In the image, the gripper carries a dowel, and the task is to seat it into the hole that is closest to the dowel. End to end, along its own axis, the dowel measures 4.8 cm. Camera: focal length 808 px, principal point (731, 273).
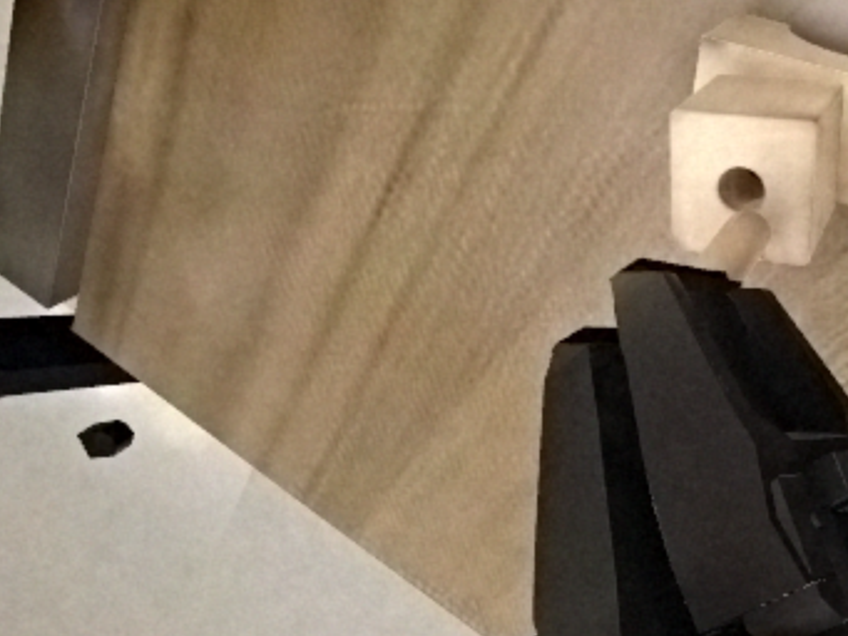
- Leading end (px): (748, 231)
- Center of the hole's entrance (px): (740, 190)
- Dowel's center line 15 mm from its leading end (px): (725, 263)
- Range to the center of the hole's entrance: 15.8 cm
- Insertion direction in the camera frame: [0.29, -0.45, 0.85]
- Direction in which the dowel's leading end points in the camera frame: [0.29, -0.43, 0.85]
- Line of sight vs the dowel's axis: 28 degrees
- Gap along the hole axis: 0.22 cm
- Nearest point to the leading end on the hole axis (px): (737, 195)
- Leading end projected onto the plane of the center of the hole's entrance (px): (751, 226)

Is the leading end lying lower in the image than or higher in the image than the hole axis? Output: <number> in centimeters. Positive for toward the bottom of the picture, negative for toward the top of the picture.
0.74

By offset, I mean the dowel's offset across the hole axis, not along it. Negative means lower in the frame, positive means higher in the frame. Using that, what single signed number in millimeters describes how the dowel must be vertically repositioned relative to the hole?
+7.4 mm

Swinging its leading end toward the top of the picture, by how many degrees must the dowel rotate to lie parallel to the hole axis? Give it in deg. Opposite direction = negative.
1
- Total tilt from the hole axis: 1 degree
